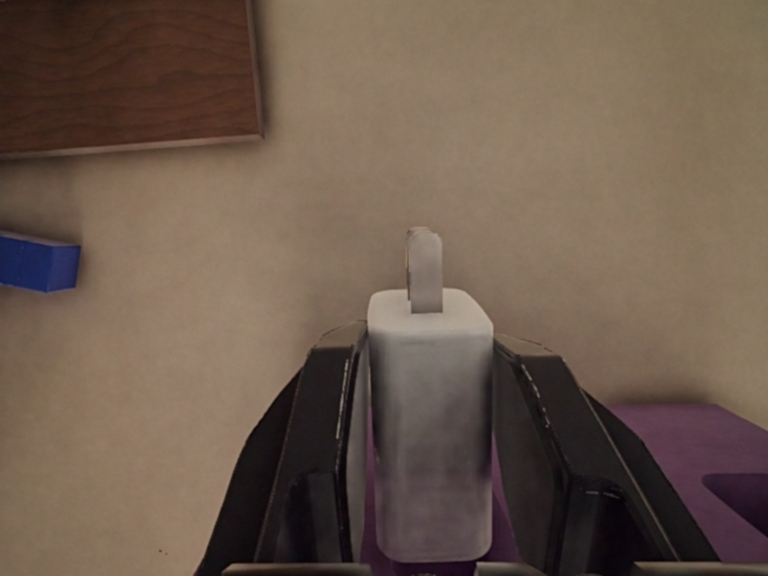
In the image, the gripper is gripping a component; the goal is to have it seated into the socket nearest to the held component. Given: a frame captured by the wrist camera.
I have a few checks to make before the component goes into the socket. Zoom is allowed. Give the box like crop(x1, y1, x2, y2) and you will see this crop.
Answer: crop(220, 116, 680, 576)
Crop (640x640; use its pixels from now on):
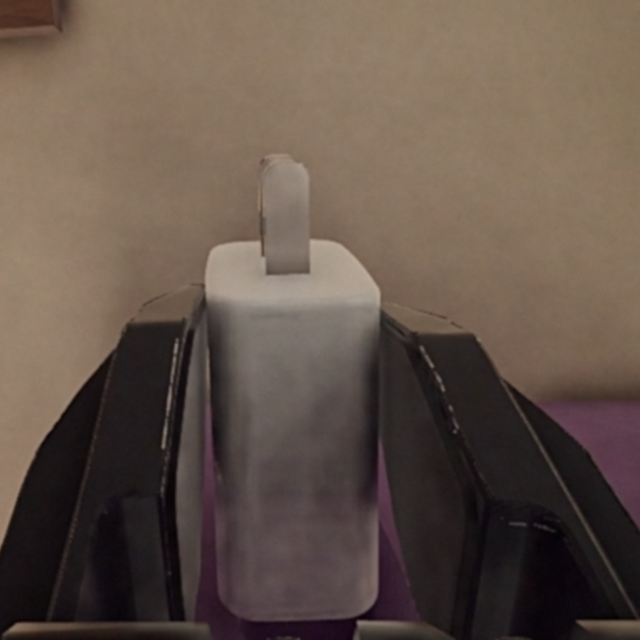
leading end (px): [289, 534]
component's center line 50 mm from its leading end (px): [282, 231]
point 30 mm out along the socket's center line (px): [317, 382]
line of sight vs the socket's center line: 59 degrees
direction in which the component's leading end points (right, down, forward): [0.03, 0.98, 0.18]

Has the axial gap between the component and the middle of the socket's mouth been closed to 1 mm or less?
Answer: no
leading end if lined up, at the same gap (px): [316, 535]
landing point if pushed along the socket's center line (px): [289, 561]
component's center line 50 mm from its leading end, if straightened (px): [288, 227]

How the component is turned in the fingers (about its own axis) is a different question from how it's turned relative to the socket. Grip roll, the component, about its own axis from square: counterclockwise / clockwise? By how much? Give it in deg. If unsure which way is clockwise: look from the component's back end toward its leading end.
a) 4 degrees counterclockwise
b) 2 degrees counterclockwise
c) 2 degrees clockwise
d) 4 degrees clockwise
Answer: b

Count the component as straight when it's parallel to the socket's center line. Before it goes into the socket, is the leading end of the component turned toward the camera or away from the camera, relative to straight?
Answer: away

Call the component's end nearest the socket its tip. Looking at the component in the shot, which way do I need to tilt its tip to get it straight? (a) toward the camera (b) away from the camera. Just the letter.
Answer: a

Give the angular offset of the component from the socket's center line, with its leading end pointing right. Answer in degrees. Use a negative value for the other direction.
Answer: 1

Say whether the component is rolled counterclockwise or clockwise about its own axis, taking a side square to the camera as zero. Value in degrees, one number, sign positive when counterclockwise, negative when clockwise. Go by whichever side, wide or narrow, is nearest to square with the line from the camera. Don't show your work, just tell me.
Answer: 5
